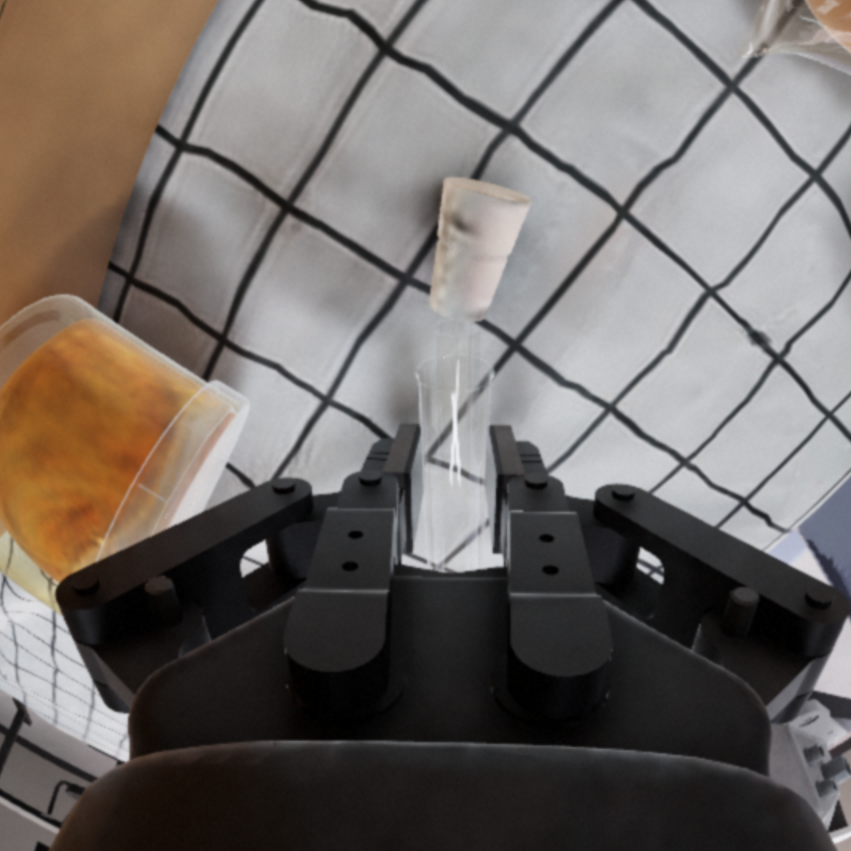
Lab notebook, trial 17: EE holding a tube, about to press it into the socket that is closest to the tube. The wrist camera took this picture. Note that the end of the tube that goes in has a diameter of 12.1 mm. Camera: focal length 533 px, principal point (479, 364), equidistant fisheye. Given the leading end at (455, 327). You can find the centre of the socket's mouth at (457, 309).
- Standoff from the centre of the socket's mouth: 3.7 mm
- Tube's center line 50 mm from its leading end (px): (455, 481)
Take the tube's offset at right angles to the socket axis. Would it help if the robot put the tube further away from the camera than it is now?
Yes
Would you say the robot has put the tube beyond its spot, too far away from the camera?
No
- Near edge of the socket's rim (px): (454, 319)
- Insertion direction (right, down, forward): [0.24, -0.87, -0.44]
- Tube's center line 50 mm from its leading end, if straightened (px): (418, 477)
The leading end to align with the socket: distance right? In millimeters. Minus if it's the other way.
-0.5
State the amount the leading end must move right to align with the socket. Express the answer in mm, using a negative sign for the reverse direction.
-0.5
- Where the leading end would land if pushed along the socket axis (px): (458, 314)
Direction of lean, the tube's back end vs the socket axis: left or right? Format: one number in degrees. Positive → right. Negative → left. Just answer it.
+13
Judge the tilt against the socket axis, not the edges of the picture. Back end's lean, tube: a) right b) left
a
